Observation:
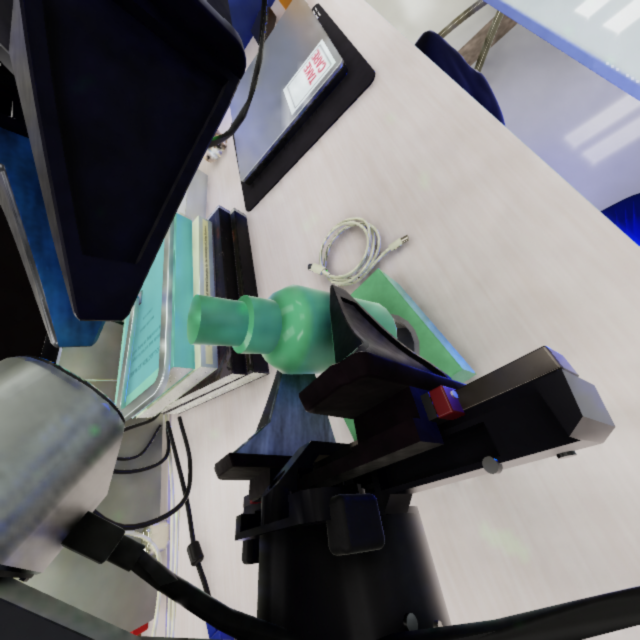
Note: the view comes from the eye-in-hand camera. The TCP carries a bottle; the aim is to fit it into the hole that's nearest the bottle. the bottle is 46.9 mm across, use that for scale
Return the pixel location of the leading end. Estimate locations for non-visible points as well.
[369, 336]
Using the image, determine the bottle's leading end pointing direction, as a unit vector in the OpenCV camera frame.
[0.77, 0.11, 0.62]
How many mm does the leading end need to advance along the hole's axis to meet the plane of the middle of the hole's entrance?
25.1 mm
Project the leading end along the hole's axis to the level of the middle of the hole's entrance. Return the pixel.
[385, 342]
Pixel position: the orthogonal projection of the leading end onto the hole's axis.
[365, 344]
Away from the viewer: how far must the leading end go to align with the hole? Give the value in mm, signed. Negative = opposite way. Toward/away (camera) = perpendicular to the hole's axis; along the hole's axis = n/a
0.8
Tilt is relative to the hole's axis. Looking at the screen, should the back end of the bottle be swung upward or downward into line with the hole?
upward
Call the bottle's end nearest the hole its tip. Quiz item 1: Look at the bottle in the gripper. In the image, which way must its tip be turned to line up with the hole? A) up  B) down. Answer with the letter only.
B
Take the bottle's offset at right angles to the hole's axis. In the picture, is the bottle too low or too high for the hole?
It's too high in the picture.
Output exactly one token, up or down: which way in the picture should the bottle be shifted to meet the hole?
down
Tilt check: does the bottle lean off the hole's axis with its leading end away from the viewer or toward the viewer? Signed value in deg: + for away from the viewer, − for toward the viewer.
-9
